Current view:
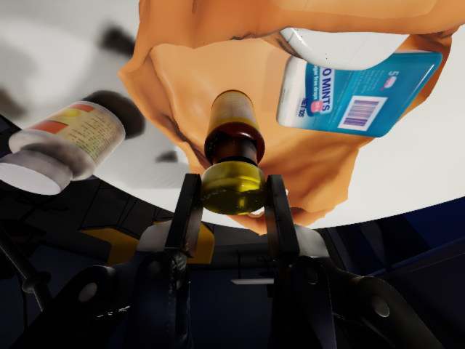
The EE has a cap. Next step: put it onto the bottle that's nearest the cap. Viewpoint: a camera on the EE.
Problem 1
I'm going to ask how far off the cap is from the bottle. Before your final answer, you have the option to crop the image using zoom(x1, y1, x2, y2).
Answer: zoom(180, 110, 290, 220)
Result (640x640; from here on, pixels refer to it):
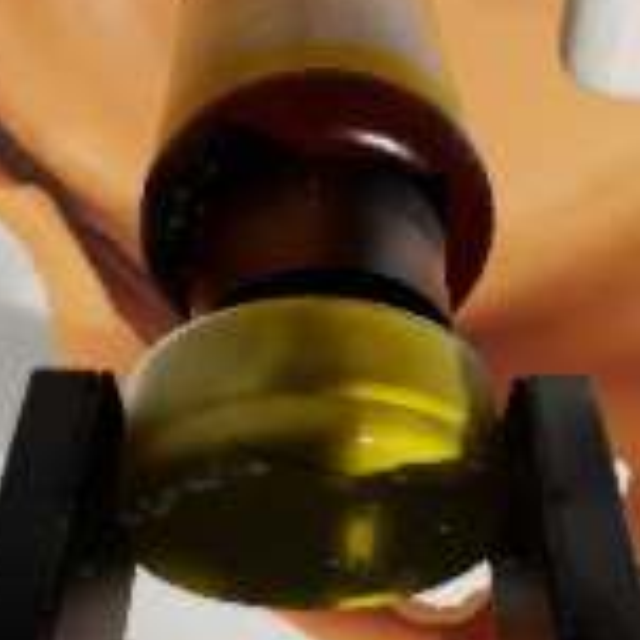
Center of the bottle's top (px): (323,372)
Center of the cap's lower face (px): (309,417)
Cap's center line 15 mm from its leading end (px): (311,542)
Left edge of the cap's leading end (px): (129,422)
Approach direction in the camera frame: [-0.02, -0.73, 0.69]
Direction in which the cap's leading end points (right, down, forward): [-0.01, -0.80, 0.60]
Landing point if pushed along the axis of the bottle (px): (307,357)
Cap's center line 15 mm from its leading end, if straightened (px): (313,533)
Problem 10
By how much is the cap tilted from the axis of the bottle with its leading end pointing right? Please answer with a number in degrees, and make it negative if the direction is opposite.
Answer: +1
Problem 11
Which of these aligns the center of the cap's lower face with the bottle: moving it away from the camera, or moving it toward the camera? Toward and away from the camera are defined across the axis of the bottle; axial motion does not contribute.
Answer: Away
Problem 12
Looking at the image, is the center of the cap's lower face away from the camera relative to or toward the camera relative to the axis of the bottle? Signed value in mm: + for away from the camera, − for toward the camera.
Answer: -3
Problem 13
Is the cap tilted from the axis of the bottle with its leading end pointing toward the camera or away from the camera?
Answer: Toward
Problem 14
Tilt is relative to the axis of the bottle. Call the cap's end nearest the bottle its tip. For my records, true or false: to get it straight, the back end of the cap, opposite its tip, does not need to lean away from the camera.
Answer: True
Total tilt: 7°
